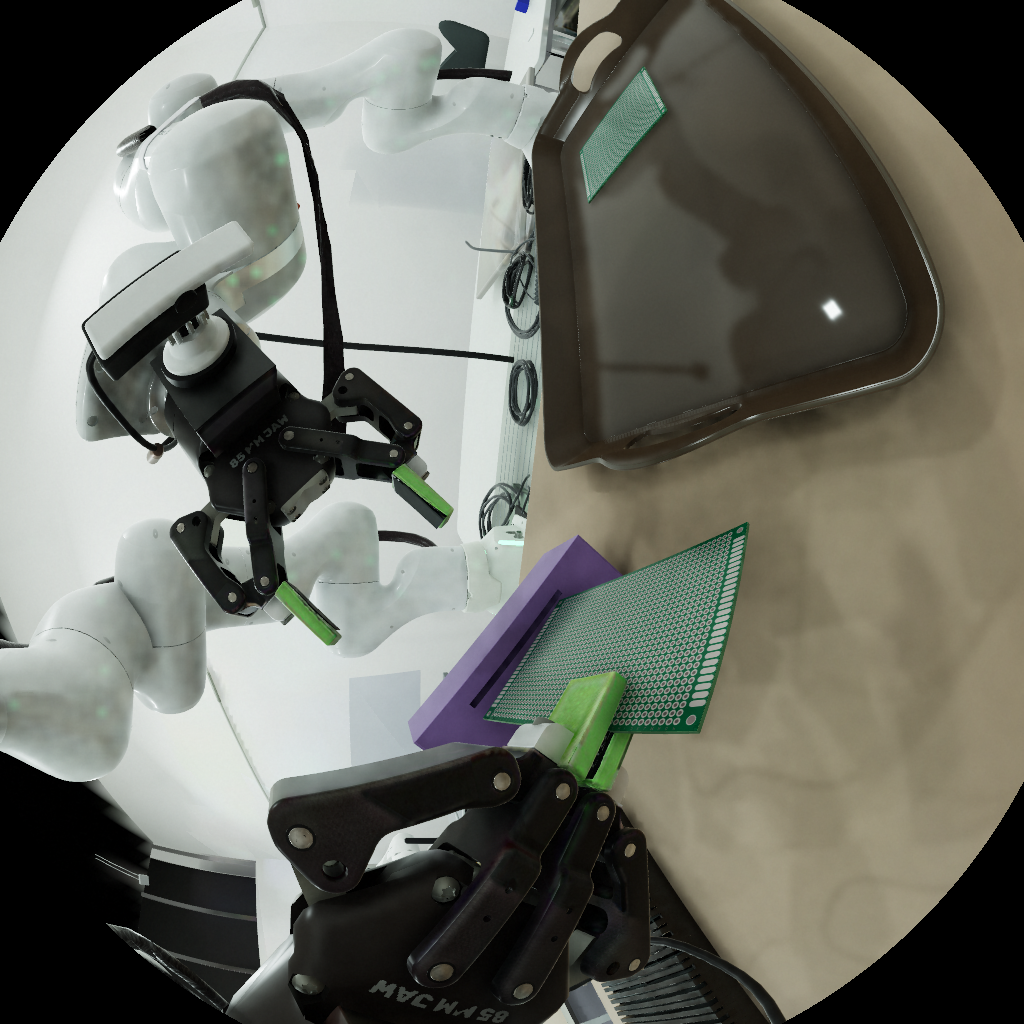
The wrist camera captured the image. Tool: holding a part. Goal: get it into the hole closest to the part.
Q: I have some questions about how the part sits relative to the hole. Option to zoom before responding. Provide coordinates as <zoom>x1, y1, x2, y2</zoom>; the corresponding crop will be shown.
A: <zoom>380, 440, 740, 800</zoom>
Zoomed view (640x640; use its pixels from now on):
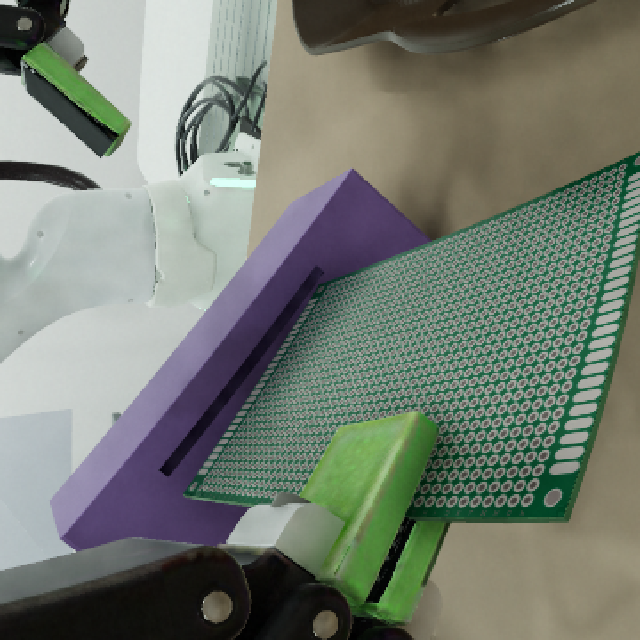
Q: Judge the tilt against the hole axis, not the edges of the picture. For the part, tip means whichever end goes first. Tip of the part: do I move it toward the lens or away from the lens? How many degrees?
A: Away from the lens, 11°
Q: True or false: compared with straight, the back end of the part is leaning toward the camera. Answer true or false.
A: false
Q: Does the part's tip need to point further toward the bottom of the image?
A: No
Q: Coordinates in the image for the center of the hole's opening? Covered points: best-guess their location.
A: (245, 368)
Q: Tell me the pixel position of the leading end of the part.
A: (258, 384)
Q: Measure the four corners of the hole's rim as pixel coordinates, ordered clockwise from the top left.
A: (316, 264), (324, 272), (168, 477), (158, 470)
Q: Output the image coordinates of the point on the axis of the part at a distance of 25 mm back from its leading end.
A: (307, 376)
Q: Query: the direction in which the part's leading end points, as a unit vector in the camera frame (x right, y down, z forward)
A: [-0.48, 0.39, 0.79]
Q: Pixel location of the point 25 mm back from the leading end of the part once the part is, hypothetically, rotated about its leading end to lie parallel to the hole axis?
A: (291, 387)
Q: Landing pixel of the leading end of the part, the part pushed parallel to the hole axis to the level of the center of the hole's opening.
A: (246, 383)
